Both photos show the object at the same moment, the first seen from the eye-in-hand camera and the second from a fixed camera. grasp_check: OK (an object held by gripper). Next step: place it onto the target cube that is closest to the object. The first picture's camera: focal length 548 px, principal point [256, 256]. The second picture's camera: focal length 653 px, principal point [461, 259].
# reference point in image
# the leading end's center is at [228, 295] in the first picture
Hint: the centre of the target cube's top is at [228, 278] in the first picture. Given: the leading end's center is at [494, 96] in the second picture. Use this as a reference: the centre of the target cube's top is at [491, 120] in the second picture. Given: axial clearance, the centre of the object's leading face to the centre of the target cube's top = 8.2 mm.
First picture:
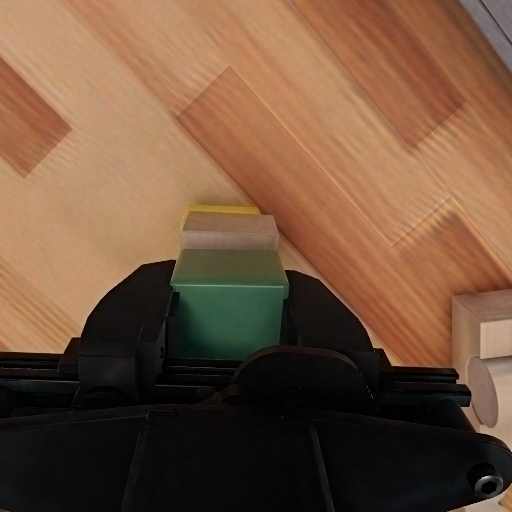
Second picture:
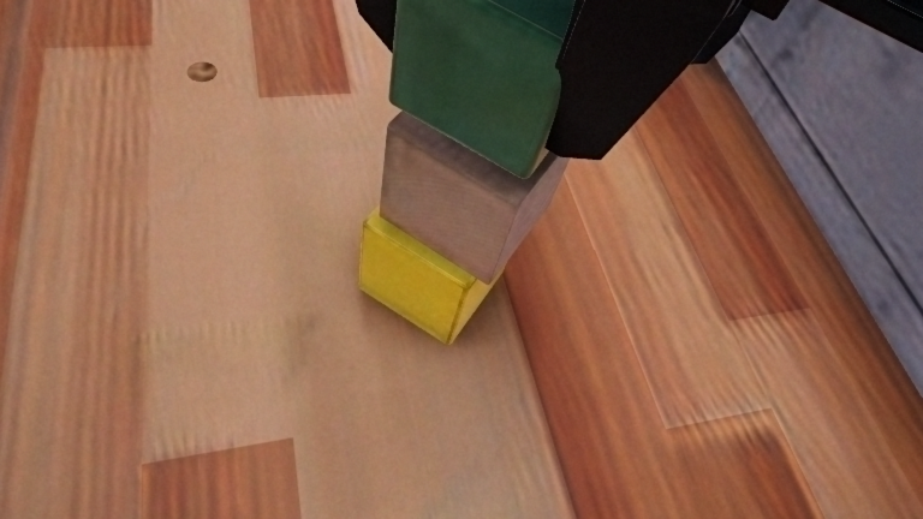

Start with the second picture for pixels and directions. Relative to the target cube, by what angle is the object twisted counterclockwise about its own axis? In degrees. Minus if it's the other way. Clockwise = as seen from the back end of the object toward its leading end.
2
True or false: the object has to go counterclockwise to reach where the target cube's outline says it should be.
False.
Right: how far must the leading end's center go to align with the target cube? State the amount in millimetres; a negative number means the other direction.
0.6
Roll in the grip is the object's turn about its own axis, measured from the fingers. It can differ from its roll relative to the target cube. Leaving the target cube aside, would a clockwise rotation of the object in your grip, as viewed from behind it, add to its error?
No
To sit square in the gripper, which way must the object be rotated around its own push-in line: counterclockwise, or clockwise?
It must be rotated clockwise, by 2 degrees.
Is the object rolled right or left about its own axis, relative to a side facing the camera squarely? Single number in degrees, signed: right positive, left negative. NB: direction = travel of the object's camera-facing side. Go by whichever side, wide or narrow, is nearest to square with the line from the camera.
-19
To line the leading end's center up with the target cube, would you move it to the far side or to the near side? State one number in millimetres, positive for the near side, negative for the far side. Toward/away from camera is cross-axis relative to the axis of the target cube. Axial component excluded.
-2.4
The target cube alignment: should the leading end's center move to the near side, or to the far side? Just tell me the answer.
Far side
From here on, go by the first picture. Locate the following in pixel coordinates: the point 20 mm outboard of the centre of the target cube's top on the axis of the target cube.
[227, 302]
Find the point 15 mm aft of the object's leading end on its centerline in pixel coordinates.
[228, 315]
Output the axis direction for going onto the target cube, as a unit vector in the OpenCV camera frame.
[-0.04, -0.29, 0.96]
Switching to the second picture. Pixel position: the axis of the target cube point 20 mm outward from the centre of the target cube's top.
[514, 36]
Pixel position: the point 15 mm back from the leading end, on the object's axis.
[513, 29]
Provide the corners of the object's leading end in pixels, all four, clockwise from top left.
[384, 103], [468, 21], [595, 90], [525, 184]
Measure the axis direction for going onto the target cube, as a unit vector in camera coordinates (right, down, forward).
[-0.15, 0.53, 0.83]
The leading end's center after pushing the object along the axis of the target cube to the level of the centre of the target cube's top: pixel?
[486, 127]
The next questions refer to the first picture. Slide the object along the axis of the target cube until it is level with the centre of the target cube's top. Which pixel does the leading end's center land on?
[229, 286]
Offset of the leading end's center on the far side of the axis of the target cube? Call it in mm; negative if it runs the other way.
2.5
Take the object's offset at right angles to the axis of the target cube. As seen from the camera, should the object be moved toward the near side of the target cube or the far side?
near
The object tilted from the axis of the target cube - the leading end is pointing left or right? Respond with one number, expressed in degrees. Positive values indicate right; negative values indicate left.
-1
